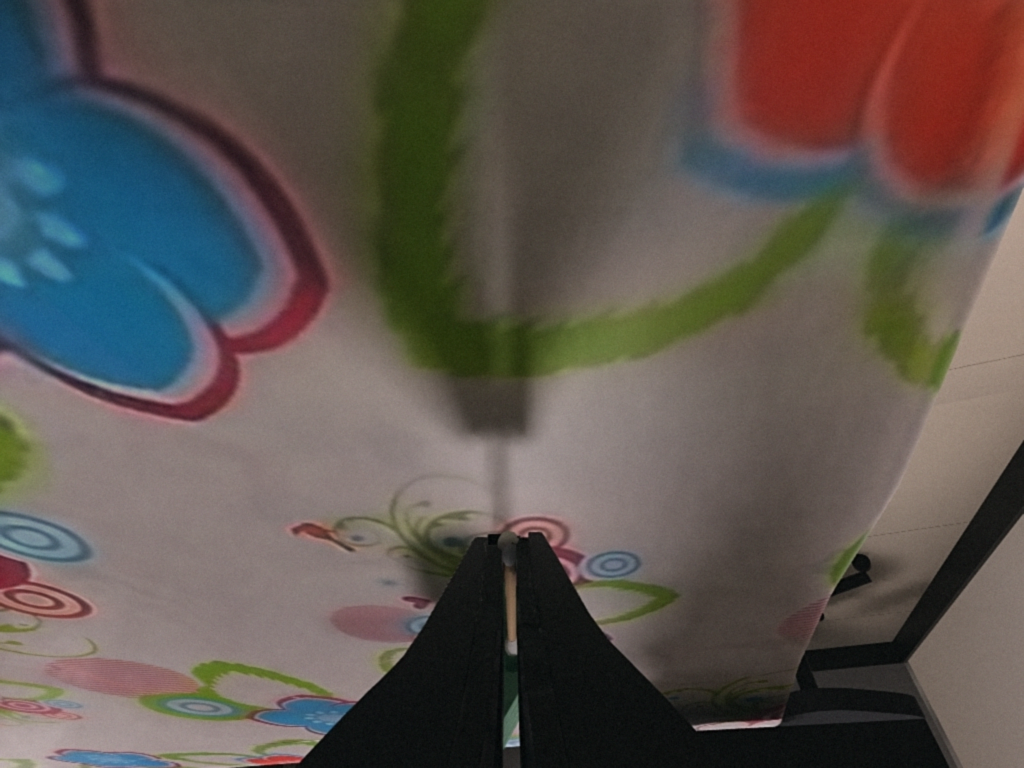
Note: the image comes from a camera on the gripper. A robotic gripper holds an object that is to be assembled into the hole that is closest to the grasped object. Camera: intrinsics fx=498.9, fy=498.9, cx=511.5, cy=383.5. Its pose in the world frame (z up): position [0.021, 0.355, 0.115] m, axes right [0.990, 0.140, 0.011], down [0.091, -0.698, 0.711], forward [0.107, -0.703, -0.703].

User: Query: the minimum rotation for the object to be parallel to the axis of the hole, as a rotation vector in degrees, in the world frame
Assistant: [-1, 0, -1]
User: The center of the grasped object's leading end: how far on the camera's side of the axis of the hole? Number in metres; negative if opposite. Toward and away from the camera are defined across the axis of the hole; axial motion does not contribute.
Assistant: -0.0024
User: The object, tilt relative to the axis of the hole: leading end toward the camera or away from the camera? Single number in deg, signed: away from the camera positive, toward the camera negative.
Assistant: 1.3
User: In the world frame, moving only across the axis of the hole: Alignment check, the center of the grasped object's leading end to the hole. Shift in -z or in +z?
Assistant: +z
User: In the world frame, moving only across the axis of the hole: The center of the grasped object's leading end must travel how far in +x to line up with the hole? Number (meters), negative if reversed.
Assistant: -0.0001
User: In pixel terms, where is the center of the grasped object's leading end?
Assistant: (512, 651)
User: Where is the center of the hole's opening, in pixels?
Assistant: (512, 661)
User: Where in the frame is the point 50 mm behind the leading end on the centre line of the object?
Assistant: (510, 574)
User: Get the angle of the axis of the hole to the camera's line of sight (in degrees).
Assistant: 15.6°
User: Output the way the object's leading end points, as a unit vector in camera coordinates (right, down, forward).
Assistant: [0.01, 0.69, 0.73]
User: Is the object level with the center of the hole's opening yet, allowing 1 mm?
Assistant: Yes
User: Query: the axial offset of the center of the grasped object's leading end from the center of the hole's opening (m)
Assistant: 0.0007 m
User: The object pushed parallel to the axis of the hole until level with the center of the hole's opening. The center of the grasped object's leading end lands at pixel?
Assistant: (512, 652)
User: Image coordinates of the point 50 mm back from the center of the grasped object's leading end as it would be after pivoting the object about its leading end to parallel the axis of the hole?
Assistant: (514, 569)
